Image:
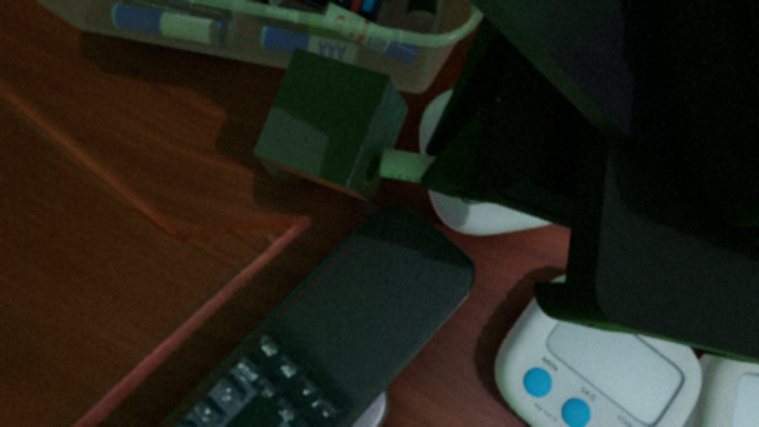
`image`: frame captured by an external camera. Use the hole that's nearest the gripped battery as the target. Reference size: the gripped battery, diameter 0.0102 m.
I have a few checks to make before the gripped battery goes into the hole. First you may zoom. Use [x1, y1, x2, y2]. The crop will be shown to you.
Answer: [320, 90, 470, 240]
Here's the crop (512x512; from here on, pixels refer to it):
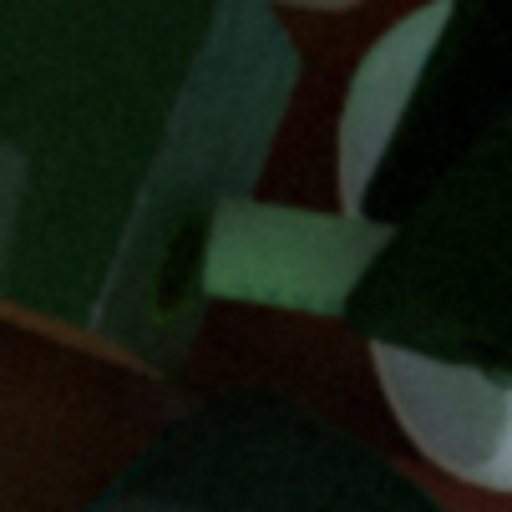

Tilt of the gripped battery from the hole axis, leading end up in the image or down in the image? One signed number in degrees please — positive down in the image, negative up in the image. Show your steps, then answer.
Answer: Leading end at (208, 244)
10 mm back along its center line: (301, 259)
If it were straight, that would be at (295, 274)
The difference has a component of 16.2 px up in the image
At about 9.57 px/mm, that's 16.2 / 9.57 = 1.7 mm
Its back end leans asin(1.7 / 10) = 10° that way, so its leading end points down in the image
Answer: 10

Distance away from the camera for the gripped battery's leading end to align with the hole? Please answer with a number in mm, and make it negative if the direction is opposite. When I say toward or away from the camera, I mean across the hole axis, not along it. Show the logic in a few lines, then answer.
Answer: Leading end at (208, 244), hole at (180, 265)
Gap along the axis ≈ 2.0 mm
Pushed straight in, it lands at (191, 238)
Its miss has a component of 1.6 px away from the camera
Scale that way ≈ 2.94 px/mm
Offset = 1.6 / 2.94 = 0.5 mm
Answer: -0.5

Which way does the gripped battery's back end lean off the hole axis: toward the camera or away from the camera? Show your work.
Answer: If it were straight, the gripped battery would be seen about 72° from end-on
It's seen about 86° from end-on
Its back end leans 86 - 72 = 14° away from the camera, so its leading end points toward the camera
Answer: Away
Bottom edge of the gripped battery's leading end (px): (200, 292)
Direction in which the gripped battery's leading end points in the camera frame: [-0.98, -0.17, 0.06]
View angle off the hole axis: 72 degrees
